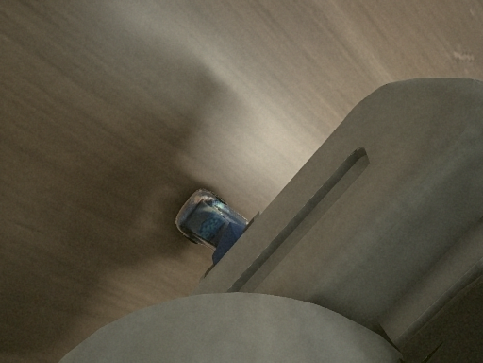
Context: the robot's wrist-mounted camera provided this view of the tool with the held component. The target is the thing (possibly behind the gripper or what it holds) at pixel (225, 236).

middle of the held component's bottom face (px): (239, 245)
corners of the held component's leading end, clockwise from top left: (229, 221), (266, 234), (247, 268), (211, 256)
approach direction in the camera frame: [-0.31, -0.24, 0.92]
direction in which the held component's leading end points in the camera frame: [-0.19, -0.33, 0.92]
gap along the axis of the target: 0.0121 m
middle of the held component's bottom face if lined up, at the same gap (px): (230, 244)
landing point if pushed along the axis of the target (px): (233, 237)
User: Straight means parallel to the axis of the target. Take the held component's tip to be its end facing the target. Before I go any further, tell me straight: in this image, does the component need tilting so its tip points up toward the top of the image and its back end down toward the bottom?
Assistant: No
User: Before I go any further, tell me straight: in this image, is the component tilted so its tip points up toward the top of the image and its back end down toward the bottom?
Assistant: Yes
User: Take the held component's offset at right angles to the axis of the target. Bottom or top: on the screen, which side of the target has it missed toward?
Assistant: bottom
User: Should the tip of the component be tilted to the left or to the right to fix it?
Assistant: The tip should be tilted to the left.
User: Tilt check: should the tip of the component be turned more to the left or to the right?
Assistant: left
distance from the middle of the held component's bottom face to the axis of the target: 0.0055 m
